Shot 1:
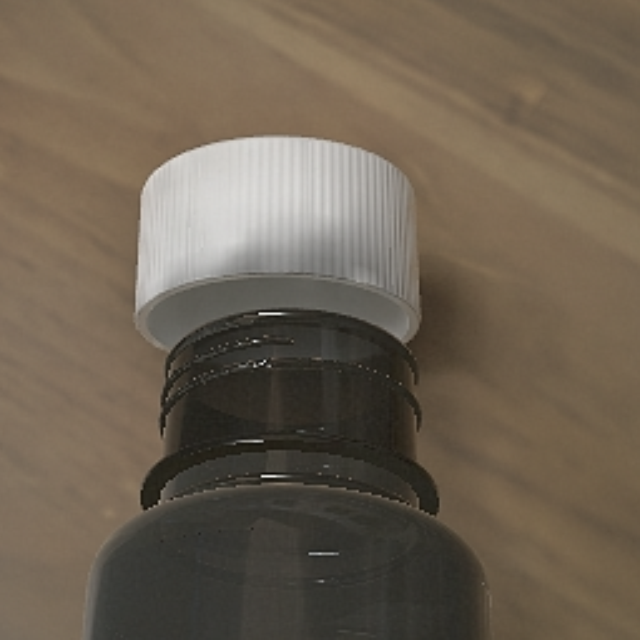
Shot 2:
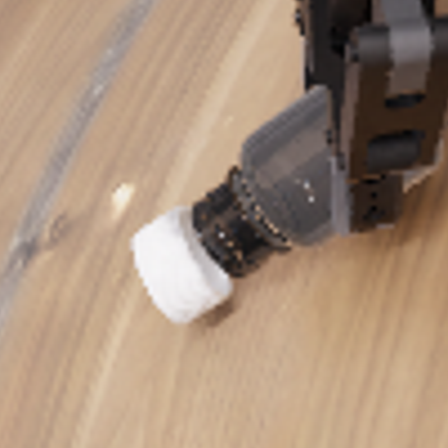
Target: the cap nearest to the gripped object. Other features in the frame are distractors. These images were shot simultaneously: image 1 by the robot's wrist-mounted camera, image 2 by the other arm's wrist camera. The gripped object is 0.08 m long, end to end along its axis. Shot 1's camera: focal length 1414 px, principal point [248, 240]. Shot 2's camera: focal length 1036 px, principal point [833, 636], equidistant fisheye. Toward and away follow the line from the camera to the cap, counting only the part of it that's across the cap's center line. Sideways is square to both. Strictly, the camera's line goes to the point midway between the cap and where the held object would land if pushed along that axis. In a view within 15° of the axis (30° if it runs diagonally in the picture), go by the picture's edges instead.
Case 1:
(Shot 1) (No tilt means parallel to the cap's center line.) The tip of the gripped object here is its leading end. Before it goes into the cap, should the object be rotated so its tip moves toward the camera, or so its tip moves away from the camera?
It should be rotated so its tip moves toward the camera.
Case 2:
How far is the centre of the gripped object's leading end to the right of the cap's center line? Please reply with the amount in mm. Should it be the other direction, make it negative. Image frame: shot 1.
+2
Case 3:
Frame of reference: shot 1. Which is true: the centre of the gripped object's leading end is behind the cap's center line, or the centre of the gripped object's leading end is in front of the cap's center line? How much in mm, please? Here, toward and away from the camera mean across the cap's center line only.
behind, 2 mm
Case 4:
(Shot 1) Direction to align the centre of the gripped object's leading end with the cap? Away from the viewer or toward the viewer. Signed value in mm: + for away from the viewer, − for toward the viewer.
-2
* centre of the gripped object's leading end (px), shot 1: [291, 370]
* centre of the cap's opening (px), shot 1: [277, 325]
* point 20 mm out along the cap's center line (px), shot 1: [276, 477]
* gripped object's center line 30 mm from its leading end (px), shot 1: [287, 595]
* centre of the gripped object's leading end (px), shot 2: [219, 241]
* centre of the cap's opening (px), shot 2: [204, 250]
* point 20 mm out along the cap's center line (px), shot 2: [254, 220]
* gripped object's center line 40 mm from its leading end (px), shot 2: [311, 171]
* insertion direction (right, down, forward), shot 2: [-0.89, 0.45, -0.10]
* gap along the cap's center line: 6 mm
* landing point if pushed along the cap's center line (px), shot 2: [206, 249]
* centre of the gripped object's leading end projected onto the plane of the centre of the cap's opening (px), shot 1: [291, 330]
